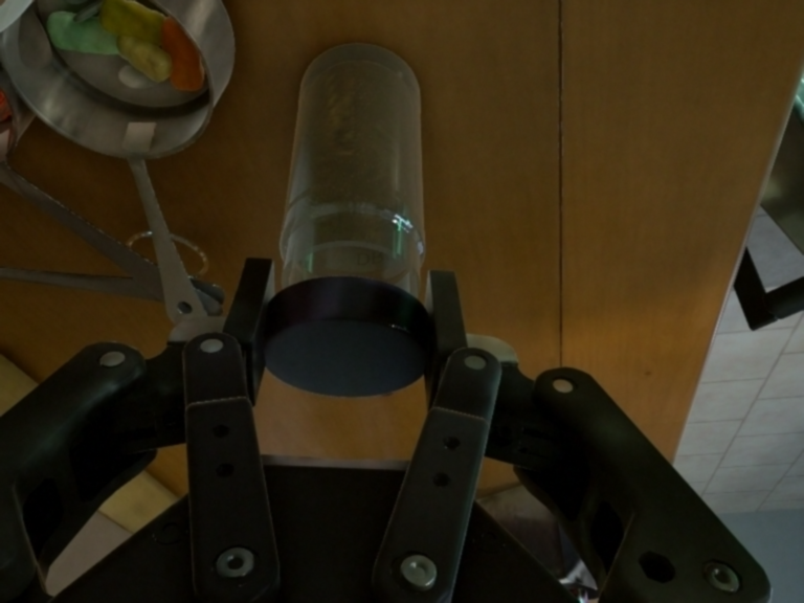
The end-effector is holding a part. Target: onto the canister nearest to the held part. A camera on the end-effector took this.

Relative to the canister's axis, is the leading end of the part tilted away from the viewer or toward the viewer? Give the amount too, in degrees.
3° toward
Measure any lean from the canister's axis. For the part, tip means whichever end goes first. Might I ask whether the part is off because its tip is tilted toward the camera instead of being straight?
Yes
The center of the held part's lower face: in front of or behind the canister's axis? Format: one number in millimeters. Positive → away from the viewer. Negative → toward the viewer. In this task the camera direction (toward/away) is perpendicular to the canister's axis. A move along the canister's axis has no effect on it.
+0.6
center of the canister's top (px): (351, 286)
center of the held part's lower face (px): (347, 322)
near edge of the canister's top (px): (353, 240)
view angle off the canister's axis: 52°
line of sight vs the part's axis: 59°
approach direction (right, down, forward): [-0.01, -0.80, 0.59]
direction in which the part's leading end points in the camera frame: [0.01, -0.84, 0.55]
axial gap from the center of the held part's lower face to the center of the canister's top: 11.7 mm
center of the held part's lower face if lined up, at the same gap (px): (349, 321)
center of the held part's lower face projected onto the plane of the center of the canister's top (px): (349, 287)
